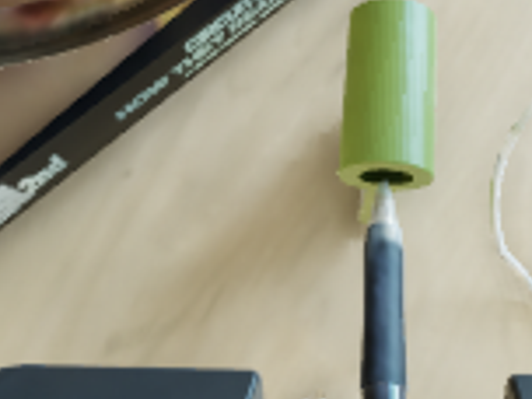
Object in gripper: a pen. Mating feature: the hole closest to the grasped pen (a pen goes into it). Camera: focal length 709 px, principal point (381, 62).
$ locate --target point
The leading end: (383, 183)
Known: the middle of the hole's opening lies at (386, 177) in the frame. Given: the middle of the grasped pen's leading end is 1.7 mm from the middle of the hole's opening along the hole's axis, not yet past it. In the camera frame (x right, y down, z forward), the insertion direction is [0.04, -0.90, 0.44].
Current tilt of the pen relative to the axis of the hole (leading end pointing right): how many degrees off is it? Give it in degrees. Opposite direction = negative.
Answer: -1

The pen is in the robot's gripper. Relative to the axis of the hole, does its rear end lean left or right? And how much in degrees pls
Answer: 1° right

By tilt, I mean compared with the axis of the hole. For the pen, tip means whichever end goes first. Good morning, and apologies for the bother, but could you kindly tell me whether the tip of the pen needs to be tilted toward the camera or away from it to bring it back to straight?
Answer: Toward

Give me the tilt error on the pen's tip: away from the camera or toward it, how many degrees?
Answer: Away from the camera, 21°

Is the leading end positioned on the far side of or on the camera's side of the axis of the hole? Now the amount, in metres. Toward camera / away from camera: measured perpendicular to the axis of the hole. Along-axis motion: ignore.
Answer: Unclear from this view: somewhere between 0.0050 m to the camera's side and 0.0090 m to the far side. A closer look or another angle would help.

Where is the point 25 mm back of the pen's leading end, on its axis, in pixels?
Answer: (382, 261)

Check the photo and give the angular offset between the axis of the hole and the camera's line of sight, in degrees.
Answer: 73

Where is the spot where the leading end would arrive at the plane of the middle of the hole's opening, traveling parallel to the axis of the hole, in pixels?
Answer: (383, 177)
